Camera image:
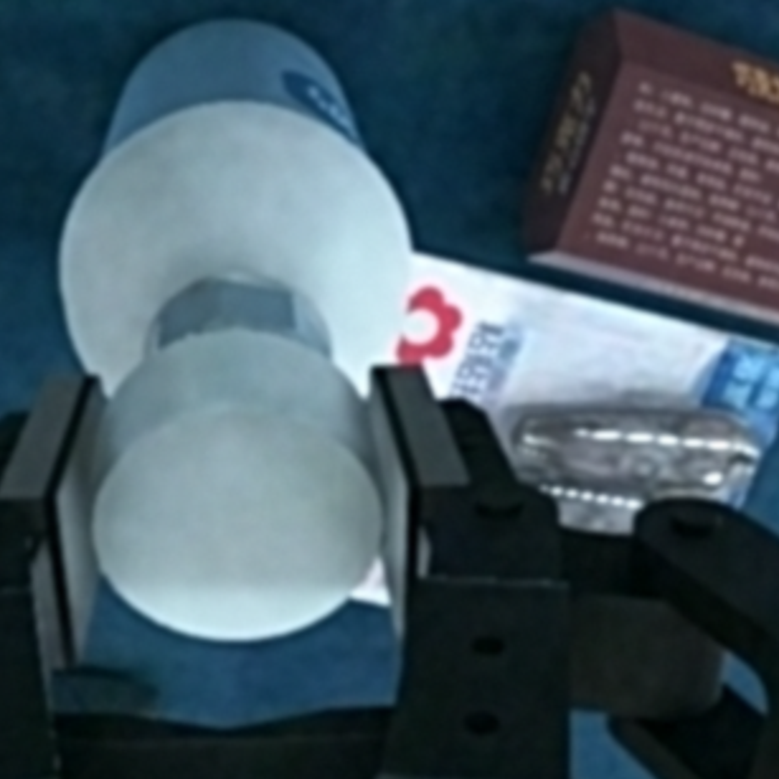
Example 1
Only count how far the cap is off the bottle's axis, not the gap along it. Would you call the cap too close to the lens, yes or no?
Yes
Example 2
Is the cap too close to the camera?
Yes.
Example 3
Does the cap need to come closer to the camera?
No.
